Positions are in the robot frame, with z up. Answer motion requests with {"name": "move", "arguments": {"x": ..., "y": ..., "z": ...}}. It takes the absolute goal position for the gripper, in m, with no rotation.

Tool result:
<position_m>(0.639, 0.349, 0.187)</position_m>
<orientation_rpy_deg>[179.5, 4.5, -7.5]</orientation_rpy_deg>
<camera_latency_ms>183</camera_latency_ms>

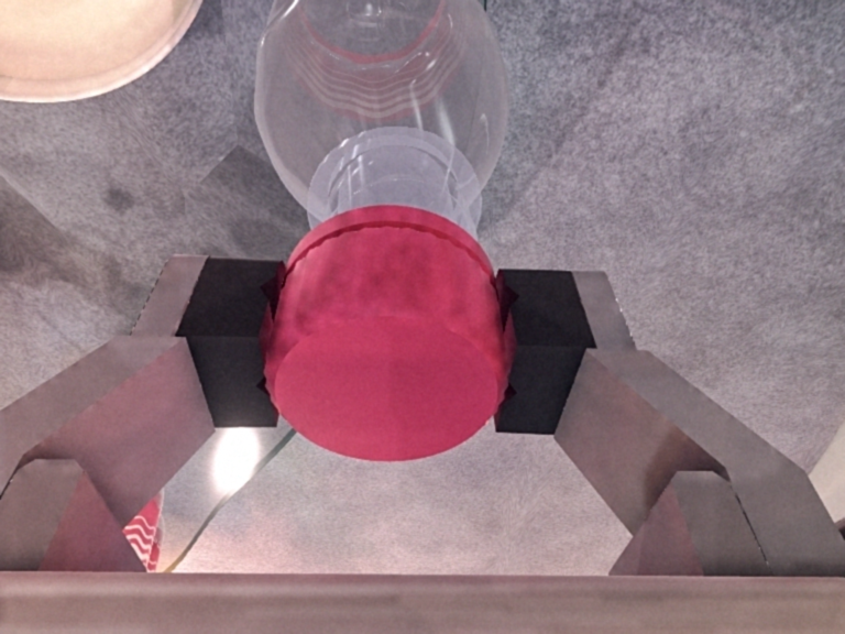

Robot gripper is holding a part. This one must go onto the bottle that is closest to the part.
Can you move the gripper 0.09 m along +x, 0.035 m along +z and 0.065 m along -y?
{"name": "move", "arguments": {"x": 0.729, "y": 0.284, "z": 0.222}}
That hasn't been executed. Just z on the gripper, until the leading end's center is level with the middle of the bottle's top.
{"name": "move", "arguments": {"x": 0.639, "y": 0.349, "z": 0.175}}
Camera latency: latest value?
183 ms
